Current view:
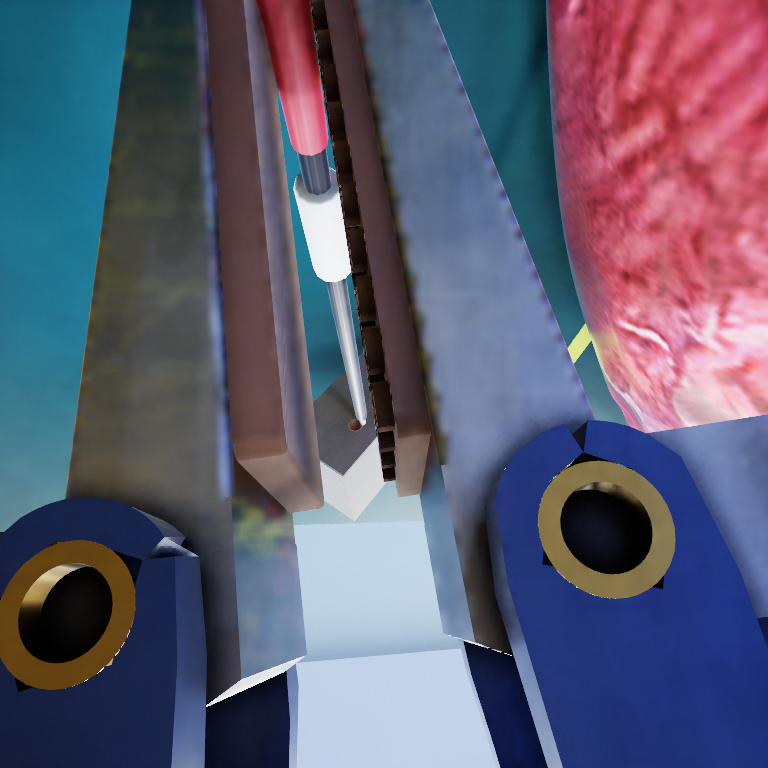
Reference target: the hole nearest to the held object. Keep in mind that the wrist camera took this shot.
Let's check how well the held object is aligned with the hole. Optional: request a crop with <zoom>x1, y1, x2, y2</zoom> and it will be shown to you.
<zoom>300, 350, 400, 450</zoom>
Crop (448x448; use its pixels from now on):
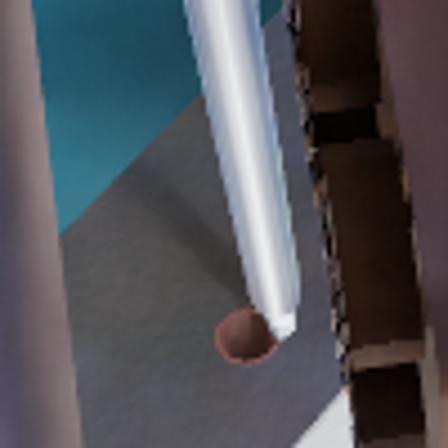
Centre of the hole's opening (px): (248, 336)
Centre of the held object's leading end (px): (281, 324)
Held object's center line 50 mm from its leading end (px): (246, 137)
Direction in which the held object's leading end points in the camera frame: [0.01, 0.31, 0.95]
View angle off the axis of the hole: 34.3°
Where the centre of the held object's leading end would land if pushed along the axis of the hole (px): (282, 331)
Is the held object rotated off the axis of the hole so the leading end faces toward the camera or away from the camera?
Away
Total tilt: 19.6°
